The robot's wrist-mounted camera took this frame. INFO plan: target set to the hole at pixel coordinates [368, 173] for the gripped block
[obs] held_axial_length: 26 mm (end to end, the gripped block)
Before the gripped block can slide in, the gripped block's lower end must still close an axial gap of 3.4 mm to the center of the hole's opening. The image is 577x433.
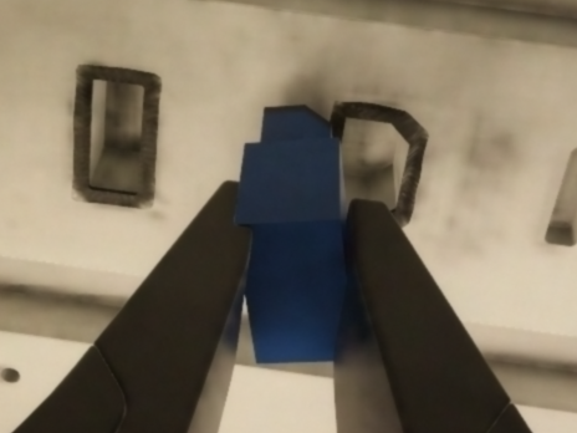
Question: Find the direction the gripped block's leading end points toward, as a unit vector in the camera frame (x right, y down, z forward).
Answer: [0.08, -0.45, 0.89]
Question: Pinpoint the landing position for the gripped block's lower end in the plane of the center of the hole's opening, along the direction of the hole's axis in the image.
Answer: (303, 144)
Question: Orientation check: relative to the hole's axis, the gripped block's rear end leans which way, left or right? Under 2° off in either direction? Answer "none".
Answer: none
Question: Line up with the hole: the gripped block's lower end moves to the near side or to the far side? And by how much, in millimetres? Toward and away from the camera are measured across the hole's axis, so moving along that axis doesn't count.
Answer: 4.8 mm to the far side
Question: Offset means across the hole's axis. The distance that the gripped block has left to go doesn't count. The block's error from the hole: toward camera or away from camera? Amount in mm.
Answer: Toward camera, 4.8 mm.
